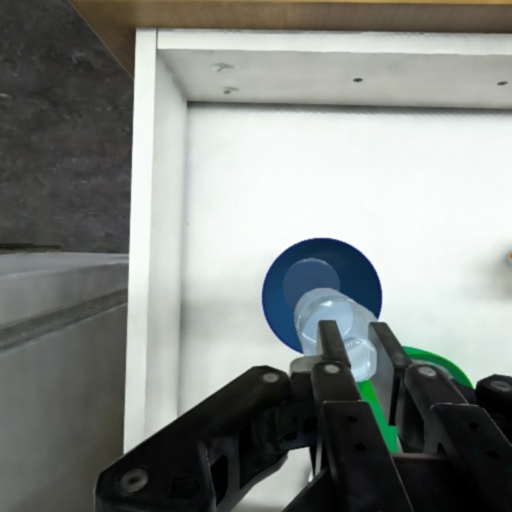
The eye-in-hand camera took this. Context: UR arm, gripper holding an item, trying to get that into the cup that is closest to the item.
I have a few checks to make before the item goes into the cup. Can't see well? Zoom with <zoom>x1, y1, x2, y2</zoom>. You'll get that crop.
<zoom>210, 200, 500, 490</zoom>
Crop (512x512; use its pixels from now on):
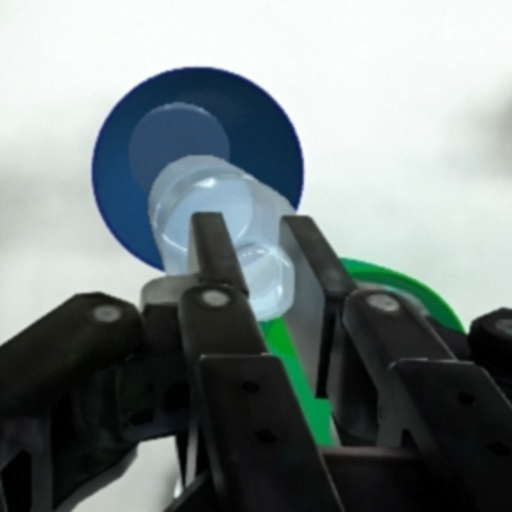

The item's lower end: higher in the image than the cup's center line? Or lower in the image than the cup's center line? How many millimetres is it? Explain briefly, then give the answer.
Leading end at x=200, y=206, cup at x=197, y=172
Gap along the axis ≈ 3.1 mm
Pushed straight in, it lands at x=199, y=204
Its miss has a component of 32.5 px down in the image
Scale that way ≈ 2.72 px/mm
Offset = 32.5 / 2.72 = 11.9 mm
So: lower, 11.9 mm

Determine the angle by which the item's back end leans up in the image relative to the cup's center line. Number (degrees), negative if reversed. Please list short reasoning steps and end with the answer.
Leading end at x=200, y=206
50 mm back along its center line: x=218, y=230
If it were straight, that would be at x=219, y=232
The difference has a component of 2.9 px up in the image
At about 3.38 px/mm, that's 2.9 / 3.38 = 0.9 mm
Its back end leans asin(0.9 / 50) = 1° that way, so its leading end points down in the image
So: +1

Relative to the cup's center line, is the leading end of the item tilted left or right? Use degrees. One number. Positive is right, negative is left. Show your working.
Leading end at x=200, y=206
50 mm back along its center line: x=218, y=230
If it were straight, that would be at x=219, y=232
The difference has a component of 1.6 px left
At about 3.41 px/mm, that's 1.6 / 3.41 = 0.5 mm
Its back end leans asin(0.5 / 50) = 1° that way, so its leading end points right
So: +1
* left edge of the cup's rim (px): x=95, y=171
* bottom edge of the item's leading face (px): x=200, y=258
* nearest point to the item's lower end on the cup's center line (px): x=198, y=173
